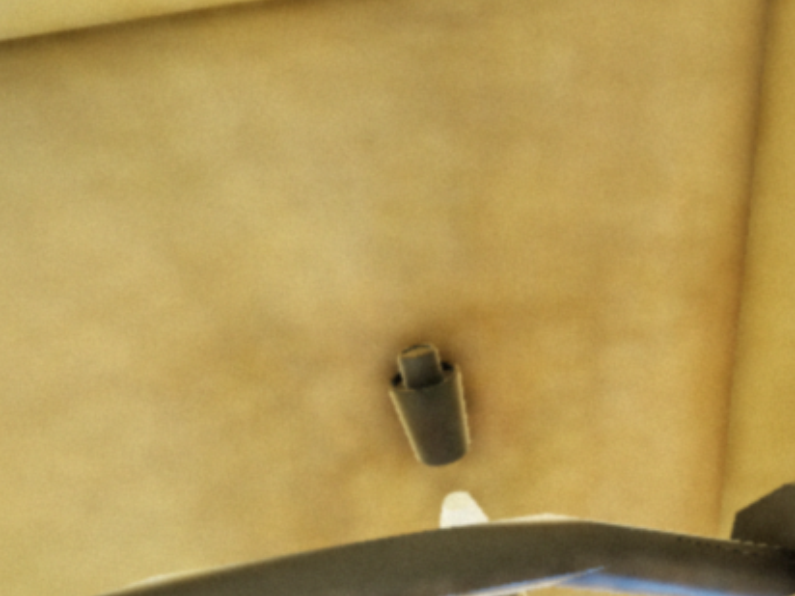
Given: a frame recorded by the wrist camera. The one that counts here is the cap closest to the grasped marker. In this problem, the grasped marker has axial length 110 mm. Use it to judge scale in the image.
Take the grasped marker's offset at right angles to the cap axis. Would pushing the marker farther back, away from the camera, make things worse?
No
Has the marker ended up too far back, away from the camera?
No
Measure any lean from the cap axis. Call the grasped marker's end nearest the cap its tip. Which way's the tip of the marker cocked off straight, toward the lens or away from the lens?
Toward
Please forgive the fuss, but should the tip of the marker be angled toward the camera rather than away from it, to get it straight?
No
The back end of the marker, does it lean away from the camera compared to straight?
Yes
